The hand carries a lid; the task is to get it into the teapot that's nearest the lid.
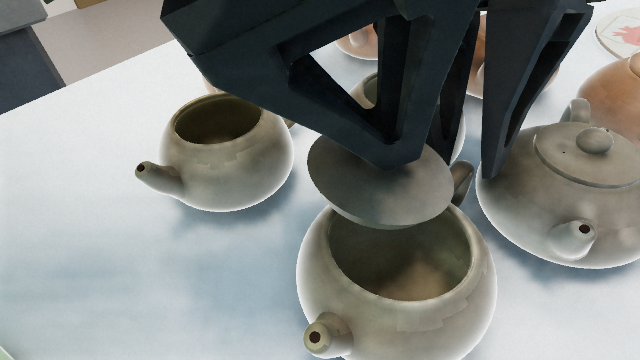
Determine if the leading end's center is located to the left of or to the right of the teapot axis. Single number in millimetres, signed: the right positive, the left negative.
-11
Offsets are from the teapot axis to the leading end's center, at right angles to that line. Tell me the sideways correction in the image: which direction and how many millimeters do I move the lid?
Right, 11 mm
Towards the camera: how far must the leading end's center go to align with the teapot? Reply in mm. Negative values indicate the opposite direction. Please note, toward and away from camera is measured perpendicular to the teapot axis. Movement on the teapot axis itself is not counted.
21
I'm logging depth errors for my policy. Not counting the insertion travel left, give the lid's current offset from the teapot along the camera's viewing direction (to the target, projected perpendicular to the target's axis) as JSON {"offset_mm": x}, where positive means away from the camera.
{"offset_mm": 21}
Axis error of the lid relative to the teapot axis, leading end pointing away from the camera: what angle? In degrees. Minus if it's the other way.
-3
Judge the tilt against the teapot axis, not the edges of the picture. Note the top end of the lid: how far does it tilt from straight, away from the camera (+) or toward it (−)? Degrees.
3°
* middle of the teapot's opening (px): (398, 236)
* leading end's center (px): (375, 182)
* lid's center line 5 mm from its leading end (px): (378, 173)
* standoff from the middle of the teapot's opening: 7 mm
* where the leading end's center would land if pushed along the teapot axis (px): (374, 193)
